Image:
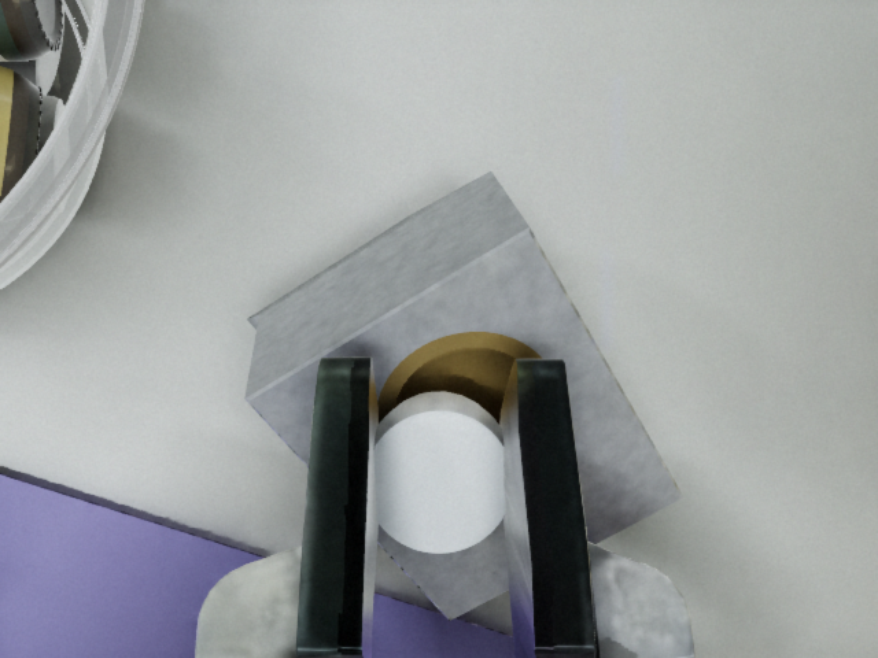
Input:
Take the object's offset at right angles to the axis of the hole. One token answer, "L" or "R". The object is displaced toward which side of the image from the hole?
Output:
L
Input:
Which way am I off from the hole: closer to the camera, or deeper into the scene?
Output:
Deeper into the scene.
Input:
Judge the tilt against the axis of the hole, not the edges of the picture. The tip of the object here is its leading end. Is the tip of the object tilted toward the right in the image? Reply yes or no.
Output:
yes
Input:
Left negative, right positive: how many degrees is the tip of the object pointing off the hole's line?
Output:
2°
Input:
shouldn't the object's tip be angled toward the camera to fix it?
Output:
yes
